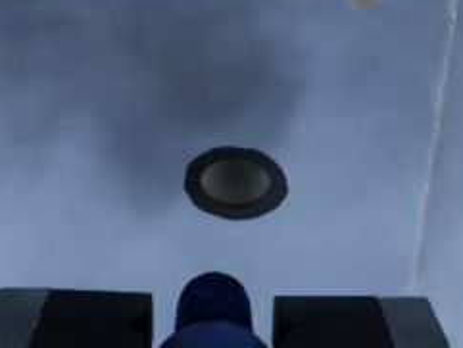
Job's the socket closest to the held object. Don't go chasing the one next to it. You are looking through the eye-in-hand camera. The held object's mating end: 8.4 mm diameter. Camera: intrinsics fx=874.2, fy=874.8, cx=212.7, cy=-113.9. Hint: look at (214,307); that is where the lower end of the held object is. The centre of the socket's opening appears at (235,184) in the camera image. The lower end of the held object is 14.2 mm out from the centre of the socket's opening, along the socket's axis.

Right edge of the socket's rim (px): (270,186)
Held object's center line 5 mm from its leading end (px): (212,325)
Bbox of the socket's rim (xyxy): [200, 158, 270, 209]
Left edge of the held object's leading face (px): (177,305)
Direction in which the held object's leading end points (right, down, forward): [0.03, 0.09, 1.00]
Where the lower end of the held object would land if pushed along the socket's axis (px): (219,208)
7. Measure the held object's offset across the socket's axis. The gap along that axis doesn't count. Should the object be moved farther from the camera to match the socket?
No
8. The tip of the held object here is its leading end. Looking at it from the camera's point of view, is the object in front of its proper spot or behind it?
behind
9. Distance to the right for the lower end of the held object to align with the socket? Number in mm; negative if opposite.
+2
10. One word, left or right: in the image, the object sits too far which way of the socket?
left
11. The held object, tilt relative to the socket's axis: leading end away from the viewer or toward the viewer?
Away
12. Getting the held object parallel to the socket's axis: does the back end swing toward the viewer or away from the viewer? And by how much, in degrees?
33 deg away
